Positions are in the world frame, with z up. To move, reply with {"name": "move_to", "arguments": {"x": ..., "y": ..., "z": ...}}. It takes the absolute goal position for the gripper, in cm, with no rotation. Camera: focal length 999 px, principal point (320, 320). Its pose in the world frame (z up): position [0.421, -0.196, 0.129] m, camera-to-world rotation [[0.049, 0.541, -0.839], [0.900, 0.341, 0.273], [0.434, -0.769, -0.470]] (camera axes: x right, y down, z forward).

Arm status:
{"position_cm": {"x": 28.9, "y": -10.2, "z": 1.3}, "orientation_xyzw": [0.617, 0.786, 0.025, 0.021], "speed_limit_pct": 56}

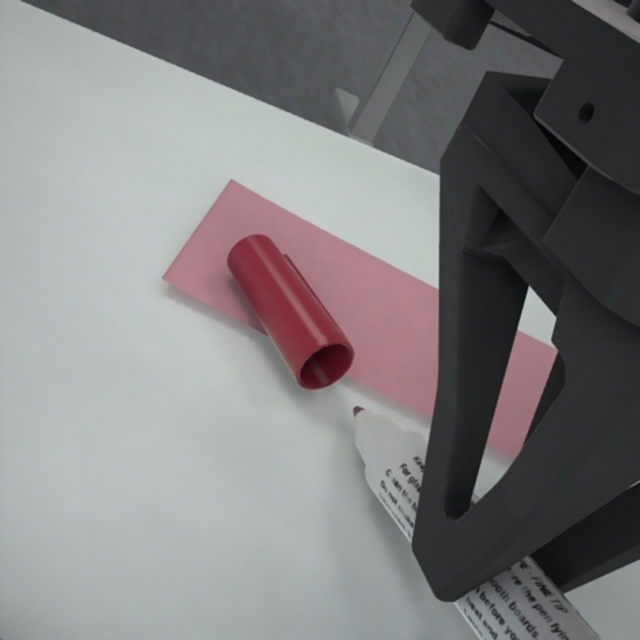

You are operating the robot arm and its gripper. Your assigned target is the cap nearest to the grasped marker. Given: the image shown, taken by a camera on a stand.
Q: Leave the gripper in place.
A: {"name": "move_to", "arguments": {"x": 28.9, "y": -10.2, "z": 1.3}}
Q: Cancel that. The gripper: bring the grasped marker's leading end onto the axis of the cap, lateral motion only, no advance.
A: {"name": "move_to", "arguments": {"x": 29.3, "y": -10.9, "z": 1.9}}
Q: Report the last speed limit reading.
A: 56%
